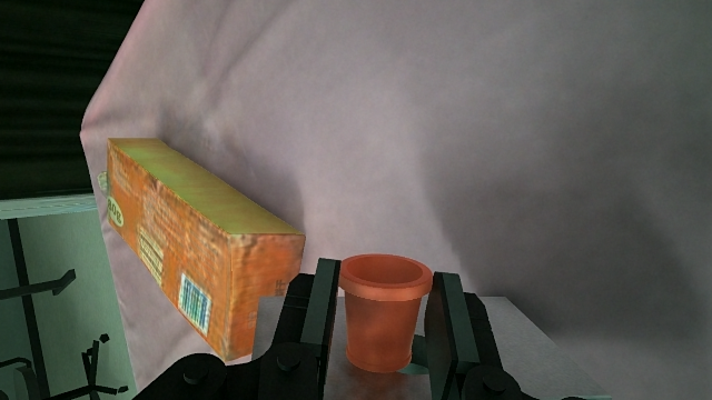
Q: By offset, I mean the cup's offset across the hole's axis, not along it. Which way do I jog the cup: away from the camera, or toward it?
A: away
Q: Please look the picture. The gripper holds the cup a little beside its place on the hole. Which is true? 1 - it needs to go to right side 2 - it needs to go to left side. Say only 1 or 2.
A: 1
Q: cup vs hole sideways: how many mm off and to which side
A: 10.0 mm, left
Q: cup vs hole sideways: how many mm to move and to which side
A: 10.0 mm, right
